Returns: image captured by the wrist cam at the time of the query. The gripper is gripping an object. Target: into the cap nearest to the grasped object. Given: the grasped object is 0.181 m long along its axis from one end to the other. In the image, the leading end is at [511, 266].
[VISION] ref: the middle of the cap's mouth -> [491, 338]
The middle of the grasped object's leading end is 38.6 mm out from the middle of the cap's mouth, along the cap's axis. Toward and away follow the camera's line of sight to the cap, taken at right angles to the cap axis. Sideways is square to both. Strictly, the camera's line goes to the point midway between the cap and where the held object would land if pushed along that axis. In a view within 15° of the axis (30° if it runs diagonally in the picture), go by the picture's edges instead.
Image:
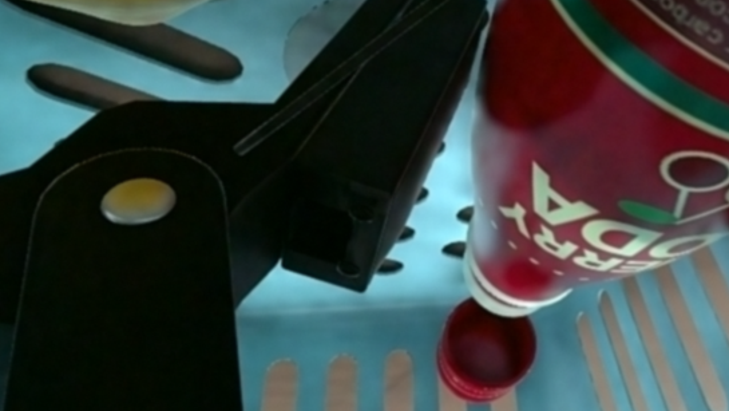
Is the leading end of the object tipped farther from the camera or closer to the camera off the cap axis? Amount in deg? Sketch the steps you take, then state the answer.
Leading end at [511, 266]
50 mm back along its center line: [565, 193]
If it were straight, that would be at [570, 162]
The difference has a component of 26.9 px closer to the camera
At about 3.21 px/mm, that's 26.9 / 3.21 = 8.4 mm
Its rear end leans asin(8.4 / 50) = 10° that way, so its leading end points farther from the camera
Answer: 10 degrees farther
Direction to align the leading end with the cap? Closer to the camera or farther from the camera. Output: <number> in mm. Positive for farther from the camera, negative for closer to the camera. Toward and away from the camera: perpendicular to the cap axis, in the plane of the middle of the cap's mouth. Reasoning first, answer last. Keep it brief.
Leading end at [511, 266], cap at [491, 338]
Gap along the axis ≈ 38.6 mm
Pushed straight in, it lands at [480, 321]
Its miss has a component of 9.0 px farther from the camera
Scale that way ≈ 2.86 px/mm
Offset = 9.0 / 2.86 = 3.1 mm
Answer: -3.1
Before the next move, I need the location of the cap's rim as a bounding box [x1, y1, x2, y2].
[448, 298, 532, 383]
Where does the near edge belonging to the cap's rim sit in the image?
[468, 377]
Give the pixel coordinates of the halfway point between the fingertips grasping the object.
[625, 78]
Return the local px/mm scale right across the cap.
3.0
